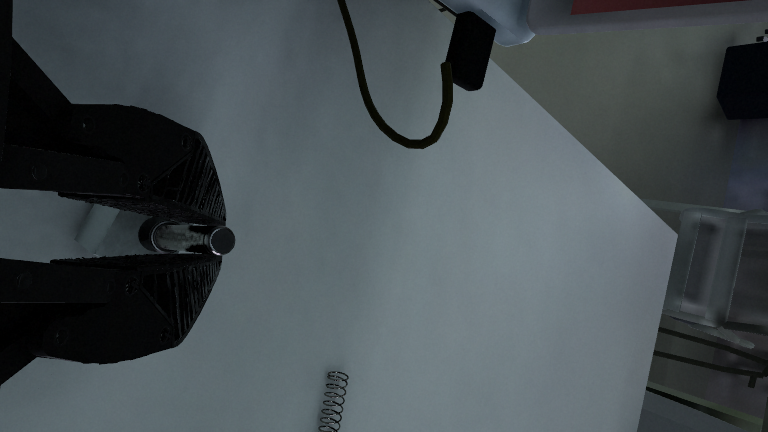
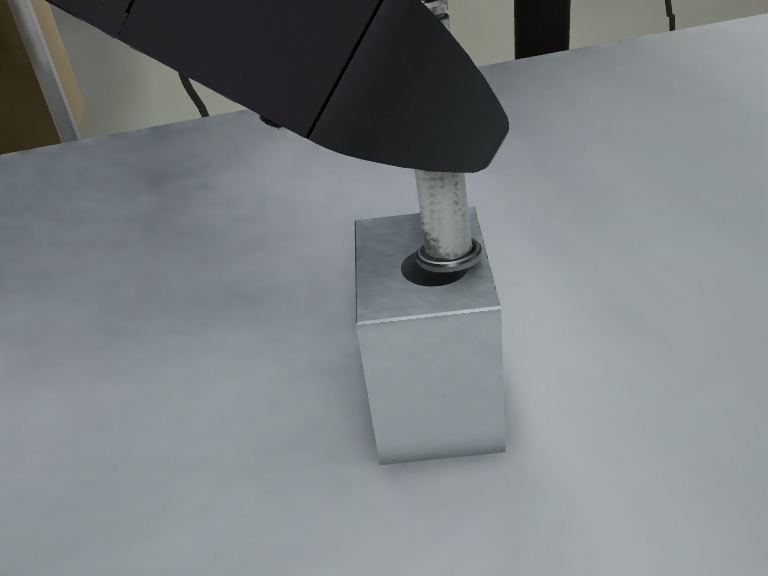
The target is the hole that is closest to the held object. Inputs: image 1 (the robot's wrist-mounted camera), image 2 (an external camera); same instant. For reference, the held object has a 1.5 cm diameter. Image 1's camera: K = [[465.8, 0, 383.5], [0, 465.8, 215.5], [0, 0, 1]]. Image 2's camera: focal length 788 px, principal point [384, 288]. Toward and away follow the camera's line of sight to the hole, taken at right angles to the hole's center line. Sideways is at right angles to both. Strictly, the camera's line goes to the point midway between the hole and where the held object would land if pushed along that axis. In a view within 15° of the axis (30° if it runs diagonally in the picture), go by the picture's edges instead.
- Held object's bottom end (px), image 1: [166, 237]
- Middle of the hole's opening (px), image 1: [157, 234]
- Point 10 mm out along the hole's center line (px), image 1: [164, 237]
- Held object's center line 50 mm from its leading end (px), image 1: [213, 240]
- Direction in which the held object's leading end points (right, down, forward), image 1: [-0.69, 0.01, 0.73]
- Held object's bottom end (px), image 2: [449, 257]
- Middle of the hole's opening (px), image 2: [435, 266]
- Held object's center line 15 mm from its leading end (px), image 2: [442, 197]
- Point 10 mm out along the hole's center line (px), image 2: [431, 229]
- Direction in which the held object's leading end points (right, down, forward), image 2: [0.14, 0.86, 0.50]
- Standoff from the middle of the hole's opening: 1.8 mm
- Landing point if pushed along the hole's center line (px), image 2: [449, 263]
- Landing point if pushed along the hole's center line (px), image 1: [165, 236]
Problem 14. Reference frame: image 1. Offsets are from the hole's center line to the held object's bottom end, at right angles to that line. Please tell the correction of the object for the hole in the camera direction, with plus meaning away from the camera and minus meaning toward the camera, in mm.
-3.5 mm
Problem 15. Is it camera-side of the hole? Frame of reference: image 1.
No.
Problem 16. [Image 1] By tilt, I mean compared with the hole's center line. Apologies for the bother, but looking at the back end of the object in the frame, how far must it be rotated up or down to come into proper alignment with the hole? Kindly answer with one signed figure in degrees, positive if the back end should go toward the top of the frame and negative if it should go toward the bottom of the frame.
-6.2°
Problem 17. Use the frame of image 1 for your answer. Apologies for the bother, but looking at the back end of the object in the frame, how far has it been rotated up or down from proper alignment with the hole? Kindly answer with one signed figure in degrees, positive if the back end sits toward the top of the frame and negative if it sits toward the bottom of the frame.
+6.2°
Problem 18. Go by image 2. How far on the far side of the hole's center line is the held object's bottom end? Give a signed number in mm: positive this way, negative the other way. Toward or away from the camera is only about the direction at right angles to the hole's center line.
0.5
